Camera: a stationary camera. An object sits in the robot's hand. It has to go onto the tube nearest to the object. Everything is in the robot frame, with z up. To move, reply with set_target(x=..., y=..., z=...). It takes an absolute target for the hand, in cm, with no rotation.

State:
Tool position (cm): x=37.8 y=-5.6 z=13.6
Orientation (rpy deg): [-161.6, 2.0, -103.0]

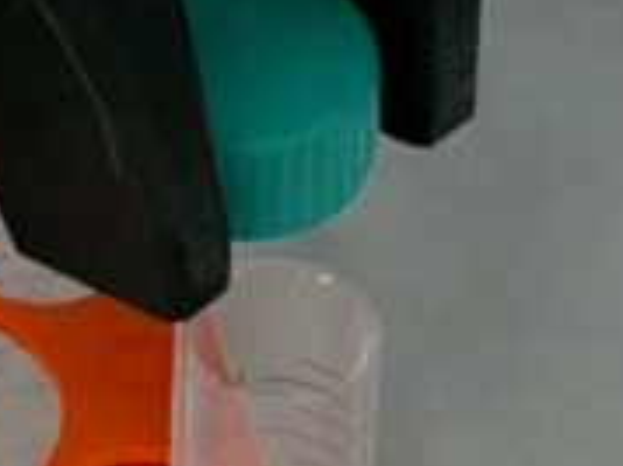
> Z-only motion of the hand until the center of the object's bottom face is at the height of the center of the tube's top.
set_target(x=37.8, y=-5.6, z=11.5)
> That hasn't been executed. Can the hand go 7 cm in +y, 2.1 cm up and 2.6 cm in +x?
set_target(x=40.4, y=1.4, z=15.7)
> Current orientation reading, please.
[-161.6, 2.0, -103.0]
